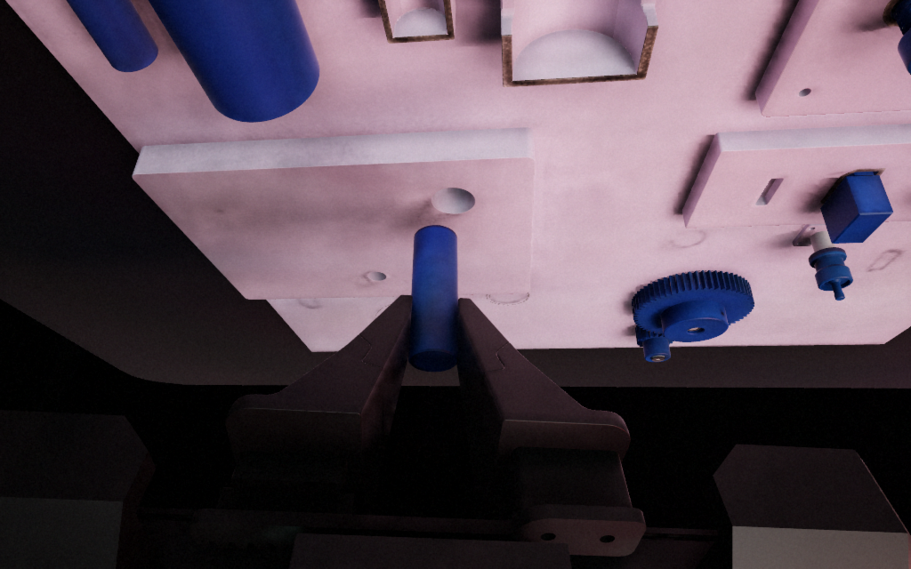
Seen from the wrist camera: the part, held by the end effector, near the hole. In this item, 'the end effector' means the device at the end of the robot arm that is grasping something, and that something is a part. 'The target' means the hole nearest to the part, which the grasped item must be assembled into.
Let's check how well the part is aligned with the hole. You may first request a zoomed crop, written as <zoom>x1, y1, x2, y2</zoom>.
<zoom>270, 60, 600, 390</zoom>
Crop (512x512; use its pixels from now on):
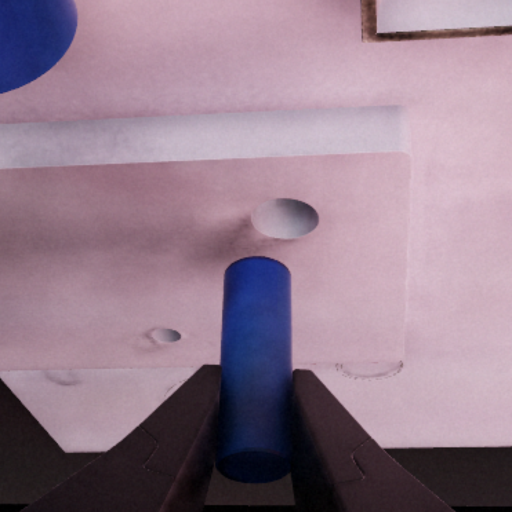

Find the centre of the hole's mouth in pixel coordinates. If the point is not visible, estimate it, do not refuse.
(284, 219)

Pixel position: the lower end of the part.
(257, 276)

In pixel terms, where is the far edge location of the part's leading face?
(257, 296)

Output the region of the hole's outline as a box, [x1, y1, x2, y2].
[252, 199, 318, 238]

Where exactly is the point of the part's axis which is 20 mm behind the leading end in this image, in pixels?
(256, 347)

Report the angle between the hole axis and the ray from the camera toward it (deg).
54°

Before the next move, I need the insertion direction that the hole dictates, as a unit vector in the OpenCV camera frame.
[0.02, -0.89, 0.46]

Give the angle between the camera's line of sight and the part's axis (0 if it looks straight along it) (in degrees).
51°

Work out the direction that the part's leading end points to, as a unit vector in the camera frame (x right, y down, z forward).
[-0.01, -0.83, 0.56]

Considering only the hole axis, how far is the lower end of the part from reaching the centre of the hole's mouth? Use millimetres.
21.8 mm

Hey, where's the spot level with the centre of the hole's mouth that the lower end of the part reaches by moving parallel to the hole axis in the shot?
(260, 200)

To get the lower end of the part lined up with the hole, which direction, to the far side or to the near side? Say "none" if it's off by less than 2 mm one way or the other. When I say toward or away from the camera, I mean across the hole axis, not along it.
Far side

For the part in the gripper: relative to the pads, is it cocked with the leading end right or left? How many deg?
Left, 2°

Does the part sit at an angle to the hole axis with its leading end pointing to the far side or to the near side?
Far side
